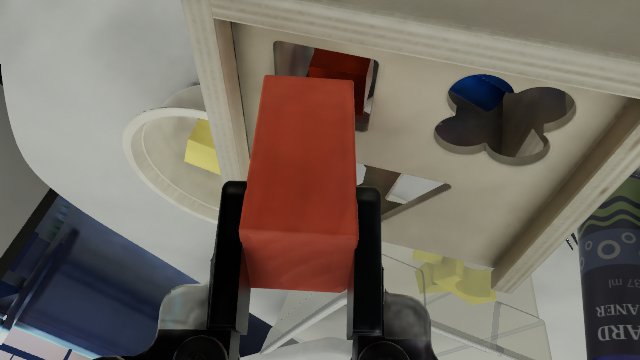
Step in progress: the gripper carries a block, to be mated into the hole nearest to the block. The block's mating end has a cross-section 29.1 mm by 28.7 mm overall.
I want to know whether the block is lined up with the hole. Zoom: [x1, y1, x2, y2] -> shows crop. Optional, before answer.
[170, 20, 490, 340]
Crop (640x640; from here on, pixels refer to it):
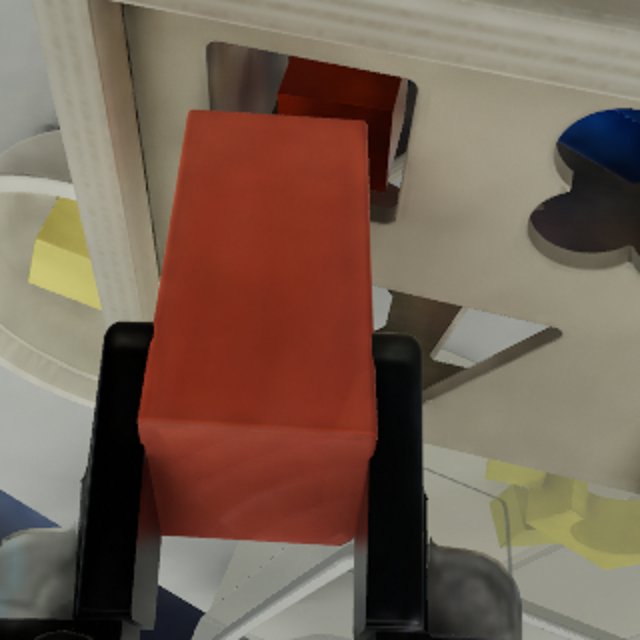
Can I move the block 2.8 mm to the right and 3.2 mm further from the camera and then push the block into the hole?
Not yet. That move goes the wrong way. Tilt the block's tail end 11° to the left and 8° further from the camera, pivoting on its leading end. Shift the block 2.8 mm to the right and 3.2 mm nearer to the camera. Then guide it straight in.
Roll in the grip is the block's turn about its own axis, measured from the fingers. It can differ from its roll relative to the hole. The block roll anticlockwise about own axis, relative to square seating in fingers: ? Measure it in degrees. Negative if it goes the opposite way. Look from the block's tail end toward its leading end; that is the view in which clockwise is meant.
-1
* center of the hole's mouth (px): (306, 139)
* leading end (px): (275, 180)
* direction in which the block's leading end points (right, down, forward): [0.03, -0.76, 0.64]
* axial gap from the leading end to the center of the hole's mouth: 8.4 mm
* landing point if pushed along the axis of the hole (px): (287, 146)
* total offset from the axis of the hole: 4.2 mm
